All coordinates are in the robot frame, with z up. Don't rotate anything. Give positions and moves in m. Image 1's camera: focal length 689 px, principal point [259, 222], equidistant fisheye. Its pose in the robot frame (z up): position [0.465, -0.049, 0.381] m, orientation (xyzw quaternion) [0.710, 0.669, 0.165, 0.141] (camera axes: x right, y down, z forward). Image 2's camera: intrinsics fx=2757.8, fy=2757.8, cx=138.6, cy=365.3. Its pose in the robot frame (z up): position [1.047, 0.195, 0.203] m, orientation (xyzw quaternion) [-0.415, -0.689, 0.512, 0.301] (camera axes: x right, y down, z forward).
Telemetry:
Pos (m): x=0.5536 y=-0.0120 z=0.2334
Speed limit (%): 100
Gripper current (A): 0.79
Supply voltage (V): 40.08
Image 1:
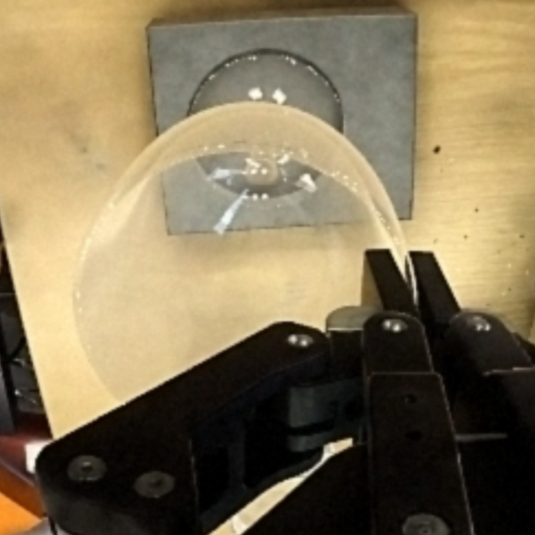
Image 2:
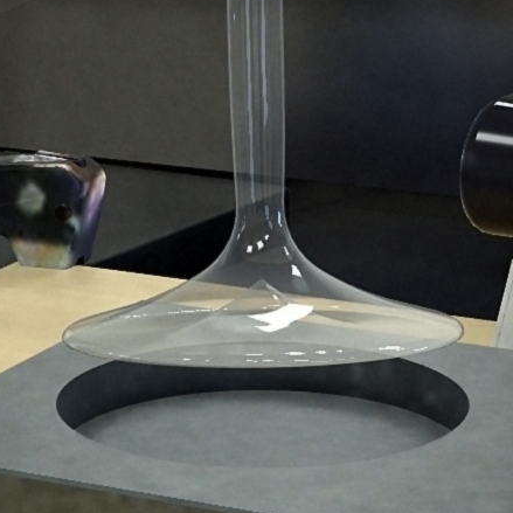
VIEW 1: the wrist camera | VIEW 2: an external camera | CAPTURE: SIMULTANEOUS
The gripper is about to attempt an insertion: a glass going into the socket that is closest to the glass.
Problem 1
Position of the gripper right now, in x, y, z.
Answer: x=0.5536 y=-0.0120 z=0.2334
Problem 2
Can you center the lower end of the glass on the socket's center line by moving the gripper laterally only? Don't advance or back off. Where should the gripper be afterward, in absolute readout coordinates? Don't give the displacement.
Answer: x=0.5540 y=-0.0119 z=0.2334
